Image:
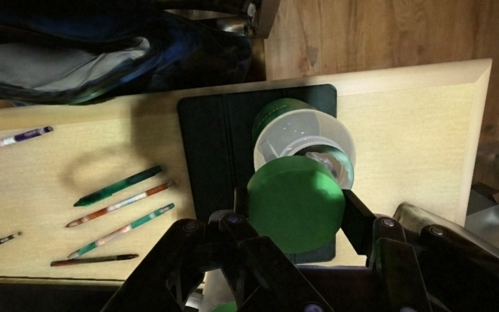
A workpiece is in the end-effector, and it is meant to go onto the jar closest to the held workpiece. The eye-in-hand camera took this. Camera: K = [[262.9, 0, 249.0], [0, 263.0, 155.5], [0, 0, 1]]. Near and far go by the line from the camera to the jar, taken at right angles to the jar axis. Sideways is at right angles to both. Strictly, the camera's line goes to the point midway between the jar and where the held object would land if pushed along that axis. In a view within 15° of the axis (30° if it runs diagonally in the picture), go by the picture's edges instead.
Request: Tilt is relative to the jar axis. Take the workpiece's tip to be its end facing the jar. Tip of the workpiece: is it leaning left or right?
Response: Right.

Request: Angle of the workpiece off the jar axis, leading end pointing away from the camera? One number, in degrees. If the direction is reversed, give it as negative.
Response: -4

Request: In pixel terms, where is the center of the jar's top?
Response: [317, 180]

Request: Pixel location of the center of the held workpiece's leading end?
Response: [291, 198]

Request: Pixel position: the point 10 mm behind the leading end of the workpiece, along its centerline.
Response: [293, 206]

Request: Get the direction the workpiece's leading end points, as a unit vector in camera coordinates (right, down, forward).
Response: [-0.01, -0.38, 0.93]

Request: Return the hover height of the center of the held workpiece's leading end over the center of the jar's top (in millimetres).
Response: 4.9

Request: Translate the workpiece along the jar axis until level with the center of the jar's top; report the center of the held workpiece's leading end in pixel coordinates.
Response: [289, 194]
